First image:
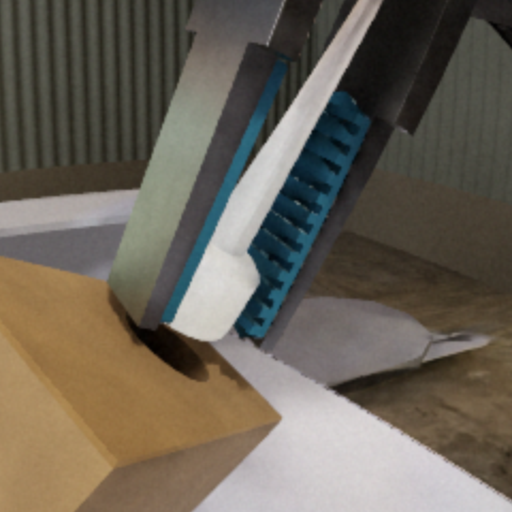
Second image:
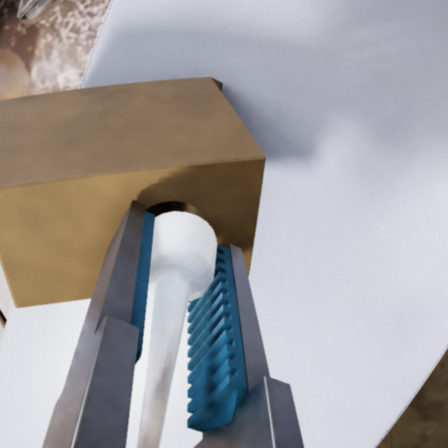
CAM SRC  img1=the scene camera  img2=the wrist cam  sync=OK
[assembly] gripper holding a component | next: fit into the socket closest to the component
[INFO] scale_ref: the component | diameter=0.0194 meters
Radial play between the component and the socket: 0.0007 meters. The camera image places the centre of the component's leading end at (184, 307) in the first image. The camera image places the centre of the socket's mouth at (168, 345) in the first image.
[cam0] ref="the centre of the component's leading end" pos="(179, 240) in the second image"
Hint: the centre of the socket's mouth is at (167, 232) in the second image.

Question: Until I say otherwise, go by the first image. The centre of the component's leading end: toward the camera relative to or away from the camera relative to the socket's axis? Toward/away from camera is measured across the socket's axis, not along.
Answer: Away
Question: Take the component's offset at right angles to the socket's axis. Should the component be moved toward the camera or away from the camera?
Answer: toward the camera
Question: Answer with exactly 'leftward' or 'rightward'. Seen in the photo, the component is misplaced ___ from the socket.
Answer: leftward
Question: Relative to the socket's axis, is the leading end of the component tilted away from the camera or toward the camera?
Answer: Away
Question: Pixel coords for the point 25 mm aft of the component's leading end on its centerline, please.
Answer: (248, 204)
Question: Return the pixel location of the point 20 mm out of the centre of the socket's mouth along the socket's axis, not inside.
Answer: (232, 267)
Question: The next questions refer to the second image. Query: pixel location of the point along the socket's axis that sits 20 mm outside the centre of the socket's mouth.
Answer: (182, 284)
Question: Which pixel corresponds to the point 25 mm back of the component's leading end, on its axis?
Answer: (168, 314)
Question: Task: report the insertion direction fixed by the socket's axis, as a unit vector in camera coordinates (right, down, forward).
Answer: [-0.14, -0.68, 0.72]
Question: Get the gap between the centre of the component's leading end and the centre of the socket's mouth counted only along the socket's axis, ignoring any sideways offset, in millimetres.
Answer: 7.3
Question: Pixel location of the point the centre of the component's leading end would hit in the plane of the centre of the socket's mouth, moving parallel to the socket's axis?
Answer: (174, 222)
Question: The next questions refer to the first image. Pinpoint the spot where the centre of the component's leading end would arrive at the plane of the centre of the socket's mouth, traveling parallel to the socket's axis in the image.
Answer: (162, 335)
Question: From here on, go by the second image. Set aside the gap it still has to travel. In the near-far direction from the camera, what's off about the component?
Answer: It's too near the camera.
